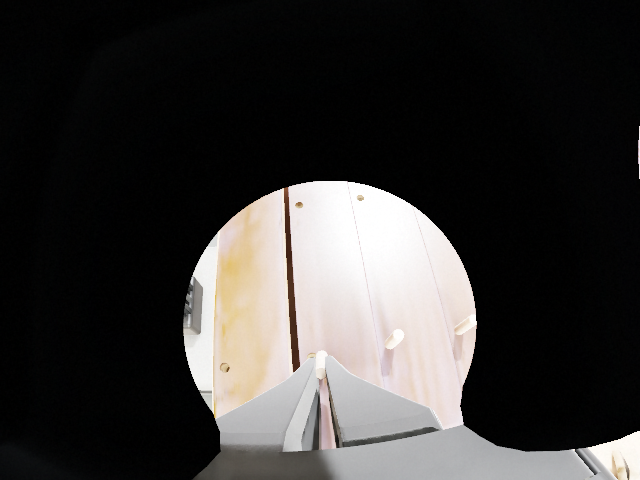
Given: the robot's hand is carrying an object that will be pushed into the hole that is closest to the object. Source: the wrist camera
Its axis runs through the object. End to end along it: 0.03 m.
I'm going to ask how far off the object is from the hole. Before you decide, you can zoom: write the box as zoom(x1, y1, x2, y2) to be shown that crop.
zoom(270, 300, 370, 400)
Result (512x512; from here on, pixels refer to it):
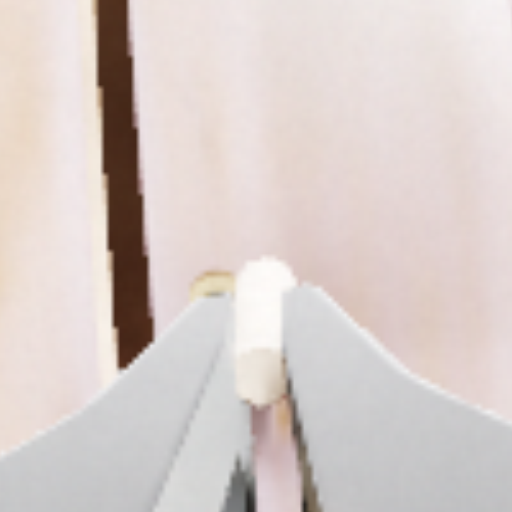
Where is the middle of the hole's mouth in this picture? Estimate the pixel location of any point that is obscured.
(216, 295)
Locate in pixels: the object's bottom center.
(265, 285)
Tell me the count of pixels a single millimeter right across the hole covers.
10.3
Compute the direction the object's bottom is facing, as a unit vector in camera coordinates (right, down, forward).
[0.02, 0.14, 0.99]
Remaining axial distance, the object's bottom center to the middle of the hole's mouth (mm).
Can't tell exactly when looking along the axis: probably 0 to 12 mm. A side view would settle it.
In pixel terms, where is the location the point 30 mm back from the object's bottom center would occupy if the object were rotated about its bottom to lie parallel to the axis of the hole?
(268, 217)
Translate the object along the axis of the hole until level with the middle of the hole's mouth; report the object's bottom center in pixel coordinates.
(265, 292)
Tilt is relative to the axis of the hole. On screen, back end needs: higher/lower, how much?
Higher, 24°
